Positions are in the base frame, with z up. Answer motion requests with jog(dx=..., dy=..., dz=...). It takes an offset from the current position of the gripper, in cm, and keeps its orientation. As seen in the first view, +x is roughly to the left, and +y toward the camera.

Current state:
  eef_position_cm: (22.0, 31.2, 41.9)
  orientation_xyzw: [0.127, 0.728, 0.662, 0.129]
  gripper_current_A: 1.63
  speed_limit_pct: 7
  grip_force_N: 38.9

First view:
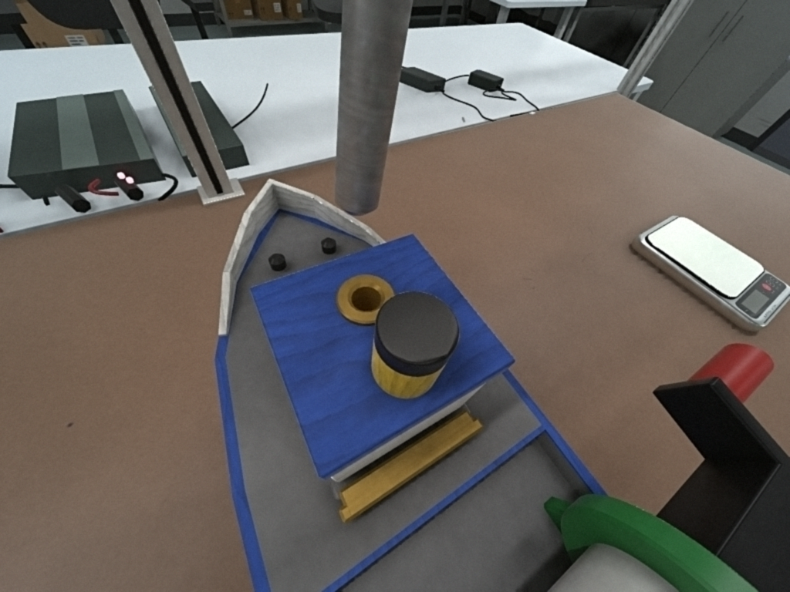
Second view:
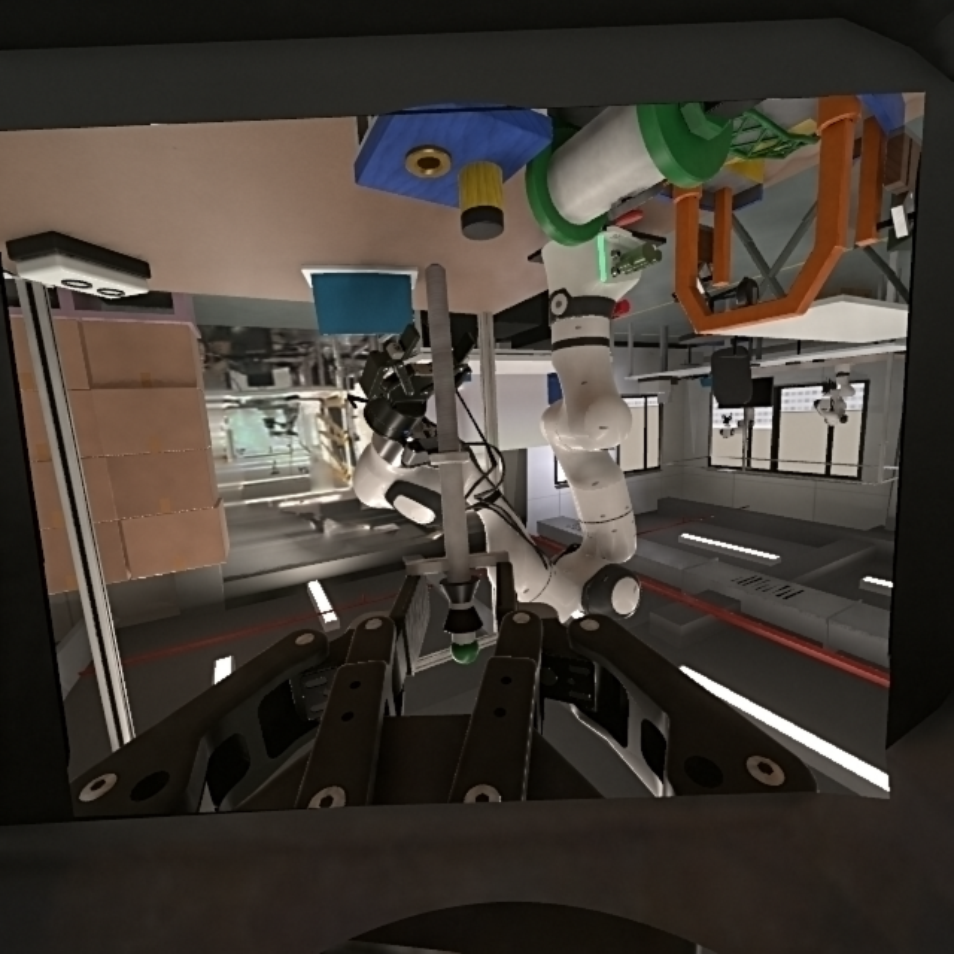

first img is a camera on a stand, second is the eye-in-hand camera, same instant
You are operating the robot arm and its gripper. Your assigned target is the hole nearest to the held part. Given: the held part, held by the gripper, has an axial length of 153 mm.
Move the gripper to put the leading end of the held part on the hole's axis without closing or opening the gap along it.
jog(dx=-0.2, dy=-0.3, dz=0.0)
